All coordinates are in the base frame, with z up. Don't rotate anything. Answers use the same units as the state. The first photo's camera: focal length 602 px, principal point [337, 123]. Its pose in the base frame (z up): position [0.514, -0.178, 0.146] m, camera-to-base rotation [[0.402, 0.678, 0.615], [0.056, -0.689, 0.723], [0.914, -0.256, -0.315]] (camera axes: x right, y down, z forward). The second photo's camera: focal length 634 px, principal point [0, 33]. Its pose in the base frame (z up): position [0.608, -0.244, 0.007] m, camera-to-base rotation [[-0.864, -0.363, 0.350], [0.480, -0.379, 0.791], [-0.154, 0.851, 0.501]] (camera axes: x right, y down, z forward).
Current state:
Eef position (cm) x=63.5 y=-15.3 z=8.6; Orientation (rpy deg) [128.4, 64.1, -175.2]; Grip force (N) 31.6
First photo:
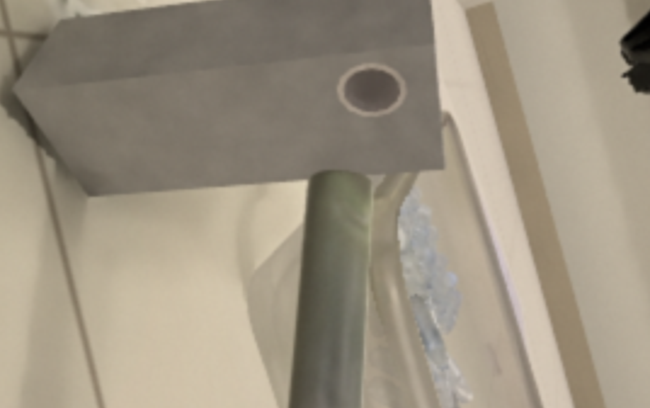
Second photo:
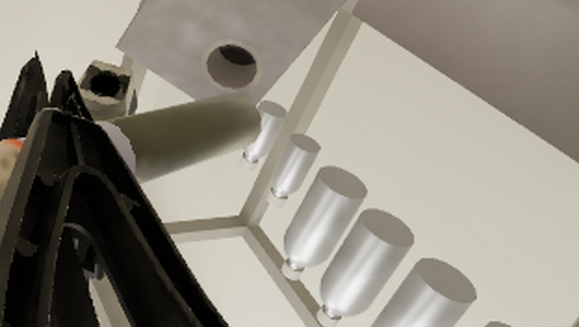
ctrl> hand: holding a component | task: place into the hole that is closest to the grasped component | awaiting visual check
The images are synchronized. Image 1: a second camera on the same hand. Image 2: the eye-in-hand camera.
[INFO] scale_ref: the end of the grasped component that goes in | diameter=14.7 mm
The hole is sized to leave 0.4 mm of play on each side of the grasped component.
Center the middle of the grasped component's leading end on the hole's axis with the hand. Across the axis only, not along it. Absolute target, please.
x=64.2 y=-15.3 z=9.0
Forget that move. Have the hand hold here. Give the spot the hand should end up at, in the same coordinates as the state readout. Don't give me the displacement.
x=63.5 y=-15.3 z=8.6
